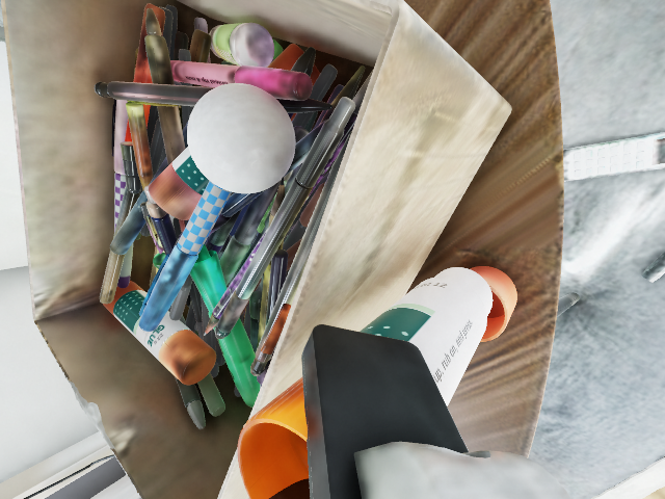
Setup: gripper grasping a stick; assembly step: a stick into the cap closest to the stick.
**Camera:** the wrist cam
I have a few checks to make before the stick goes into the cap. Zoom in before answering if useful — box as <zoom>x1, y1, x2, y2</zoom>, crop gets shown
<zoom>390, 190, 570, 370</zoom>
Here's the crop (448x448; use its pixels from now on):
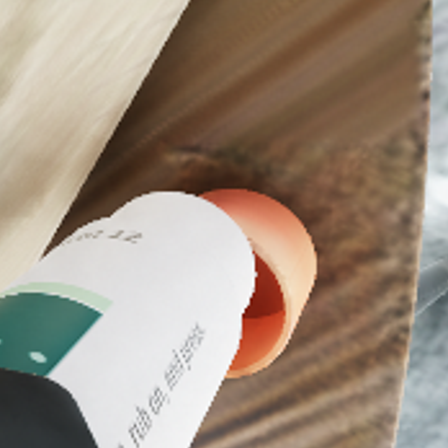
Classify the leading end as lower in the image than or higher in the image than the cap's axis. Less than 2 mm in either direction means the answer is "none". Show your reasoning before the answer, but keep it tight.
Leading end at (173, 264), cap at (203, 301)
Gap along the axis ≈ 6.1 mm
Pushed straight in, it lands at (184, 252)
Its miss has a component of 43.2 px up in the image
Scale that way ≈ 5.79 px/mm
Offset = 43.2 / 5.79 = 7.5 mm
Answer: higher
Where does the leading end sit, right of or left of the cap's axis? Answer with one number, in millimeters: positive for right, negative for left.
-3.7
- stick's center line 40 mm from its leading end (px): (86, 370)
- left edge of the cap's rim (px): (129, 283)
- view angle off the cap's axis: 25°
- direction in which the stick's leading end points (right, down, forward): [0.57, -0.20, 0.80]
